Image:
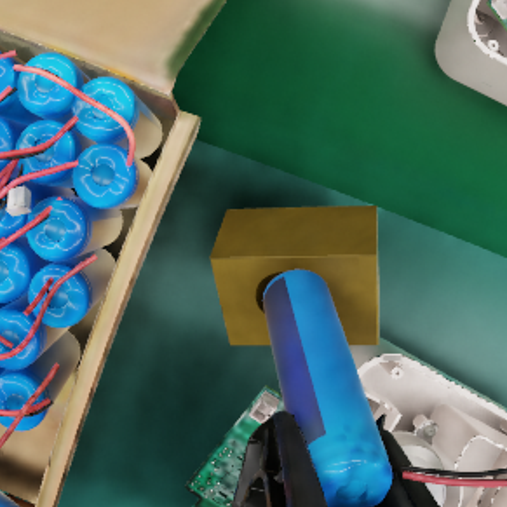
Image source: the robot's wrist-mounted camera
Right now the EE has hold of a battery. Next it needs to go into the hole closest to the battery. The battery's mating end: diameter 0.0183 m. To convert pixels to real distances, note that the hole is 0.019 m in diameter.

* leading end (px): (295, 295)
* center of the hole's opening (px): (288, 298)
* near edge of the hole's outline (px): (293, 272)
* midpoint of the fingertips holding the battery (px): (322, 433)
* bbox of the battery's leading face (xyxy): [262, 267, 328, 321]
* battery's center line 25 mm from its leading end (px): (312, 356)
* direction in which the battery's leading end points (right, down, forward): [-0.21, -0.57, 0.79]
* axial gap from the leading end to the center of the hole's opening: 3 mm
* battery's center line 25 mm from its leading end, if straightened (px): (284, 361)
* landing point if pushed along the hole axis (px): (296, 288)
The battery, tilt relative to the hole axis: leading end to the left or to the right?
left
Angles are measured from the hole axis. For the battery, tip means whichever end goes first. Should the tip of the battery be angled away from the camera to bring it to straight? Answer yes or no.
no
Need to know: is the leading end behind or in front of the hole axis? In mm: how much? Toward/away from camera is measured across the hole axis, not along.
4 mm in front
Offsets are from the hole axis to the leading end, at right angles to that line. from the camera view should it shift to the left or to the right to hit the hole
to the left
